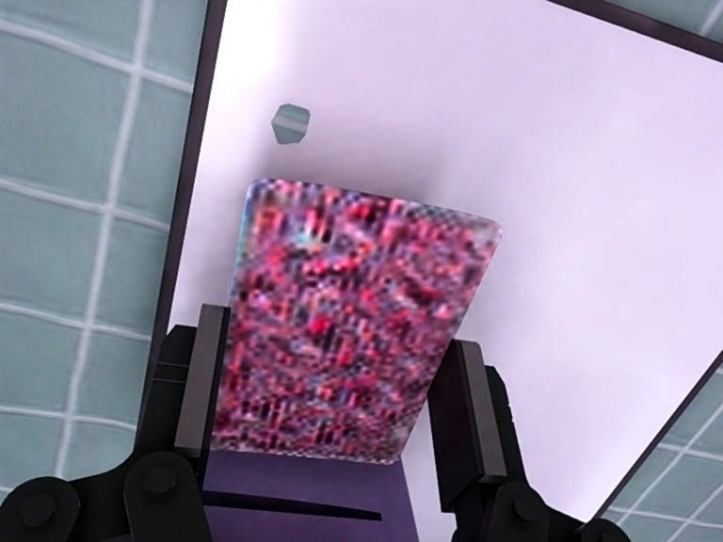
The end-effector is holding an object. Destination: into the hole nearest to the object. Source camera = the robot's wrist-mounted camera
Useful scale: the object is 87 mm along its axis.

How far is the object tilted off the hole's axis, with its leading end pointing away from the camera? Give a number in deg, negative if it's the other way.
4

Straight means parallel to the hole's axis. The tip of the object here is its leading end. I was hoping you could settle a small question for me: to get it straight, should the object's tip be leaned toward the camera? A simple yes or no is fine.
Yes

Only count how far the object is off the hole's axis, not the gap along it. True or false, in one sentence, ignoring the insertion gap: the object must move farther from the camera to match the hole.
False, it must not move farther from the camera.

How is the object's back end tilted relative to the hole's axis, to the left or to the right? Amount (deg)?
1° left
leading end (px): [303, 456]
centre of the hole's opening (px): [286, 505]
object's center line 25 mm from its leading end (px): [321, 397]
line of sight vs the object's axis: 39°
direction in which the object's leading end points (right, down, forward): [-0.25, 0.81, 0.54]
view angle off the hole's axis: 39°
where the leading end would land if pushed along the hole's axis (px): [289, 497]
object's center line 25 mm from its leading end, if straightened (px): [325, 394]
